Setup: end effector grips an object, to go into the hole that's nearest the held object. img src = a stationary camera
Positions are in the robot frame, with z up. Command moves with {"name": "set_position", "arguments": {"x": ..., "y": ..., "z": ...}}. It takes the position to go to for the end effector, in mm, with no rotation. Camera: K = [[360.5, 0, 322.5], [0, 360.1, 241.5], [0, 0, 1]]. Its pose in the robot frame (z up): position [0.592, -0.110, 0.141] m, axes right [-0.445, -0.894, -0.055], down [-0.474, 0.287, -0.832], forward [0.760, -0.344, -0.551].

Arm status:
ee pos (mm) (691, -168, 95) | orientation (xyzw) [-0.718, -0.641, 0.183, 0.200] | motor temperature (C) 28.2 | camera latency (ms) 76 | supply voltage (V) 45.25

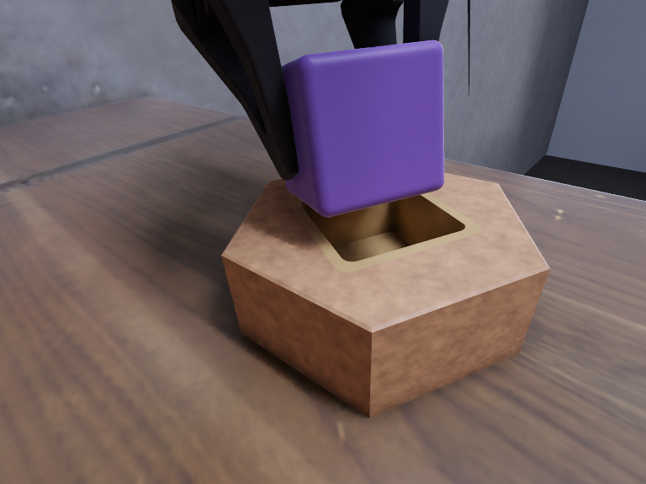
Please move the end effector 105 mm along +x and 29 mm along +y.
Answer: {"name": "set_position", "arguments": {"x": 796, "y": -139, "z": 95}}

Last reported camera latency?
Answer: 76 ms

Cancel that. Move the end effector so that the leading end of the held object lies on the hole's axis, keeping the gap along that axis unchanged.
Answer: {"name": "set_position", "arguments": {"x": 687, "y": -173, "z": 95}}
